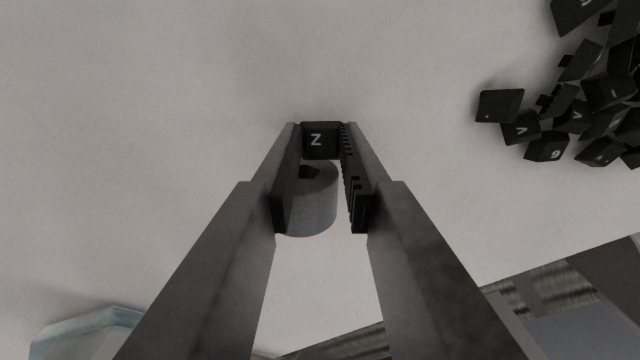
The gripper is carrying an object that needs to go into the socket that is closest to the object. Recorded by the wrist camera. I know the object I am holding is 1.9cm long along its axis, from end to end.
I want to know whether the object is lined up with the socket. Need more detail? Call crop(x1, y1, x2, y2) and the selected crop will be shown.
crop(230, 70, 390, 230)
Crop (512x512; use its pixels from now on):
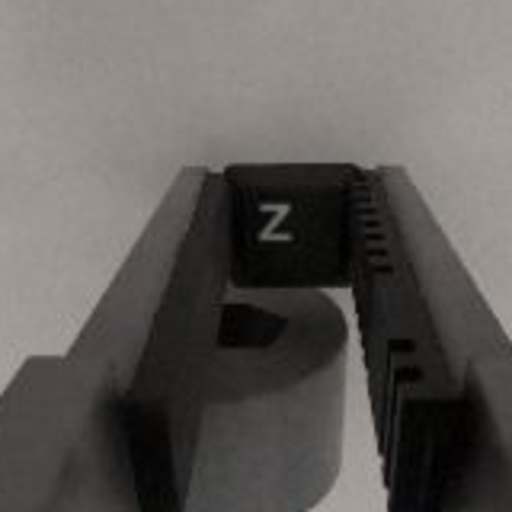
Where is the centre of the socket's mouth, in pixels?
(223, 324)
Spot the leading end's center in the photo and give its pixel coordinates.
(292, 292)
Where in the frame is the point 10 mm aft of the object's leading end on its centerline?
(292, 227)
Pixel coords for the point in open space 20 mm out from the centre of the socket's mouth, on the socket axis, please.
(214, 188)
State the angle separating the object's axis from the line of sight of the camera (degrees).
62
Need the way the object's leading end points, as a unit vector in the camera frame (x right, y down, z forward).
[0.01, 0.84, 0.54]
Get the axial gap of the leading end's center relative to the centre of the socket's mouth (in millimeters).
3.0
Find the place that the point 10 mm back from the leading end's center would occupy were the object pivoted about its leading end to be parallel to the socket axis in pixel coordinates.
(292, 228)
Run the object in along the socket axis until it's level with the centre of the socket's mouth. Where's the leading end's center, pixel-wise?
(293, 310)
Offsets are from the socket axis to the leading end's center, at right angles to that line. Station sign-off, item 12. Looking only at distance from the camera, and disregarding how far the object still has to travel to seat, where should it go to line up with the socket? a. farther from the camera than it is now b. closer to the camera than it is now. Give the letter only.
b
